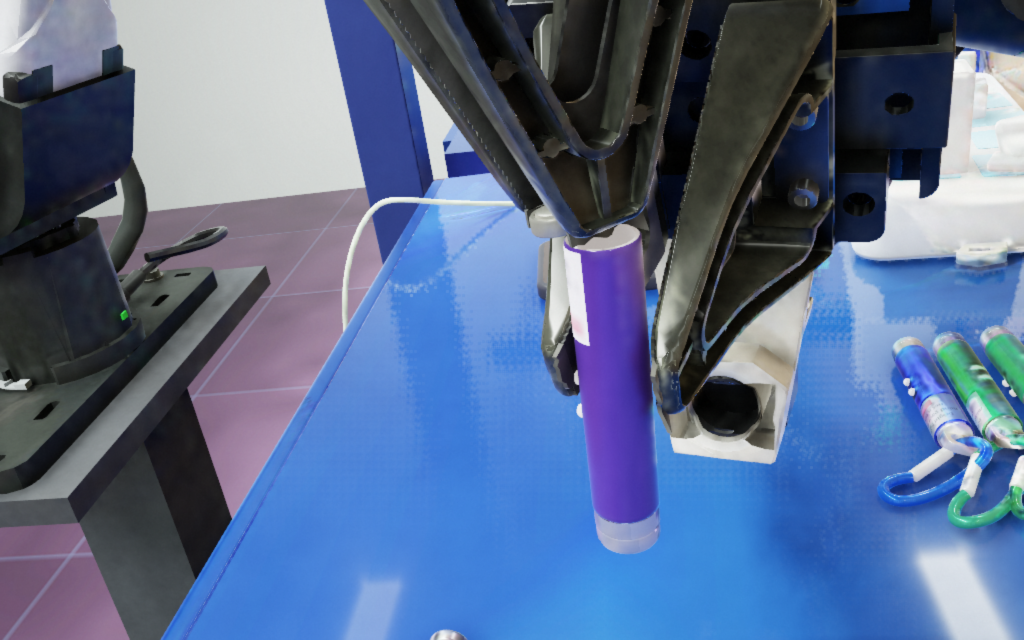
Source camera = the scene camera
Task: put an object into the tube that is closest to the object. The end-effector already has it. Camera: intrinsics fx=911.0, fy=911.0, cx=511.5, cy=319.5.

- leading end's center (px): (558, 228)
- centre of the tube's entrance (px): (602, 236)
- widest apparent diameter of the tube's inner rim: 67 px
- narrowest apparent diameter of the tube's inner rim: 24 px
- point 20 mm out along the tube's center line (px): (589, 115)
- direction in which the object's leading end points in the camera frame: [0.21, 0.89, 0.41]
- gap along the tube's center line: 2 mm
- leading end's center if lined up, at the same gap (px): (600, 223)
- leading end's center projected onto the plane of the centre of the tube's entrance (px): (560, 241)
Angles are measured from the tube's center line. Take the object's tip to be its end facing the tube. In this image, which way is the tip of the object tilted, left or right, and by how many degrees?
Right, 4 degrees
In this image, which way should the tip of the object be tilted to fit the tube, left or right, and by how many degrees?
Left, 4 degrees
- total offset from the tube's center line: 7 mm
